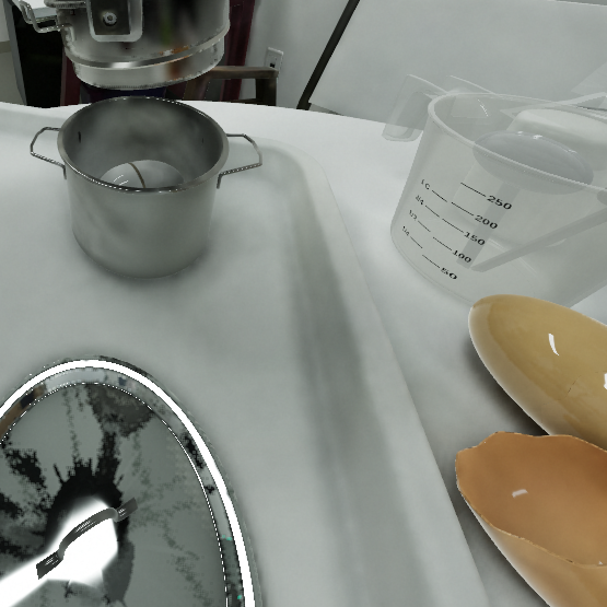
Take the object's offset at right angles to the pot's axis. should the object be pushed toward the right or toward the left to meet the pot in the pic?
toward the left
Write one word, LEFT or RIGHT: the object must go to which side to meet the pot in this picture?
LEFT
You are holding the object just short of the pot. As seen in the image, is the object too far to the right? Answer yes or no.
Yes
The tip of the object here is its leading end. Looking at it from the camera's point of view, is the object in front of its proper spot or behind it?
behind
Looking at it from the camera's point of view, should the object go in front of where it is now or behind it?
front
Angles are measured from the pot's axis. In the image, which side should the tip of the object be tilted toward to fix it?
Left
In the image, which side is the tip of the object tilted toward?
Right
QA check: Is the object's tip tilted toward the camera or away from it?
The tip is tilted 2° toward the camera.
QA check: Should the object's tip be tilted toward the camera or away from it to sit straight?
The tip should be tilted 2° away from the camera.
